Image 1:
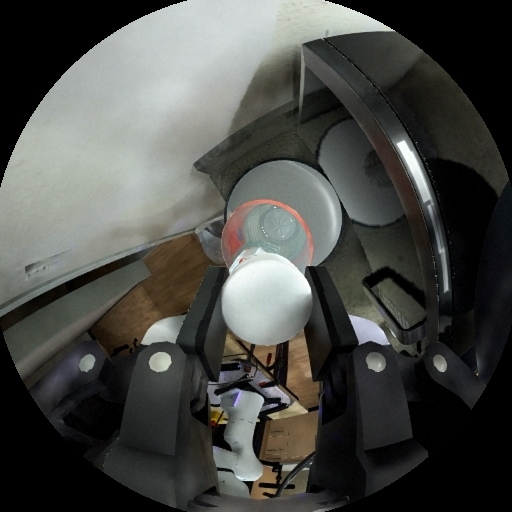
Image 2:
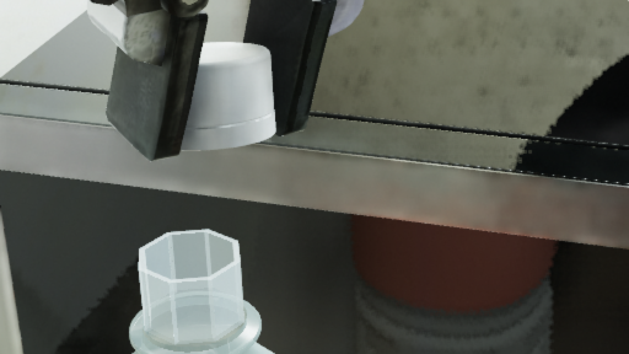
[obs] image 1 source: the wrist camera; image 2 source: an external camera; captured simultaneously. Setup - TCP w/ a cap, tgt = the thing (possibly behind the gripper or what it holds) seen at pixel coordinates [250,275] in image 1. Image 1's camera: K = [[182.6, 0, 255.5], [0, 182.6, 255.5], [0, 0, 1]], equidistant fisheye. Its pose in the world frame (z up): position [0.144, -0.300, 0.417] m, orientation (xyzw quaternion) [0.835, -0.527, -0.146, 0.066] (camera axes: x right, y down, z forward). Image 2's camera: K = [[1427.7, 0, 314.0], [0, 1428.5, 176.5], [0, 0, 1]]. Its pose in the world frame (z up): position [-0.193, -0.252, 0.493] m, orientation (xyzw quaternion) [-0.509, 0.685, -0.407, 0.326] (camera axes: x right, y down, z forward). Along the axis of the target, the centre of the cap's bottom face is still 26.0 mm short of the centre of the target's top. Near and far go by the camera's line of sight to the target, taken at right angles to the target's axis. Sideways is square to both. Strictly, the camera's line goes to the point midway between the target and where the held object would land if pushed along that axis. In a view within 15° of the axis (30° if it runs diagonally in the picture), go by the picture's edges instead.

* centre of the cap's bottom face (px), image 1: (265, 289)
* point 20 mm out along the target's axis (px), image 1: (241, 291)
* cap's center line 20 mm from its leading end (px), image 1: (266, 306)
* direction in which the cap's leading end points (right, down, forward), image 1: [0.04, -0.09, 0.99]
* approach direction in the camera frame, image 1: [0.17, -0.26, 0.95]
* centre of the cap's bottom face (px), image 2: (210, 135)
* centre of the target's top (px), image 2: (189, 254)
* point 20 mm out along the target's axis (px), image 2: (183, 180)
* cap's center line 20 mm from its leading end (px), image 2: (205, 52)
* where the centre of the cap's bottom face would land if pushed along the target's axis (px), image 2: (217, 231)
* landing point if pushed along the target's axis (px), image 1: (271, 269)

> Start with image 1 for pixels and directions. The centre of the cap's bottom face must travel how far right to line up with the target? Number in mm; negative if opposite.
-9.3

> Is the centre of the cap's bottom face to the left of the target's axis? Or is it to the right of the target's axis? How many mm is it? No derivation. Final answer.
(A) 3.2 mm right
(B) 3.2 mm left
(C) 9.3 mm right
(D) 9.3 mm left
C

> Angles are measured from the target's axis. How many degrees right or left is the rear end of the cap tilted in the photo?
3° right.

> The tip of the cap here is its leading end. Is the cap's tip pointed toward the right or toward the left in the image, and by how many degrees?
Toward the left, 3°

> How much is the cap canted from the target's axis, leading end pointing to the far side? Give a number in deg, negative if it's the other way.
12

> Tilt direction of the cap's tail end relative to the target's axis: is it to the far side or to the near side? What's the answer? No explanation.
near side

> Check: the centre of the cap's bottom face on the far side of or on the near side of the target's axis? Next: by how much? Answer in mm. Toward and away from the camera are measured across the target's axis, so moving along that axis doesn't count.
near side, 8.7 mm

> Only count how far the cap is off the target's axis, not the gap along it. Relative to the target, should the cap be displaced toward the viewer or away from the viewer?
Away from the viewer
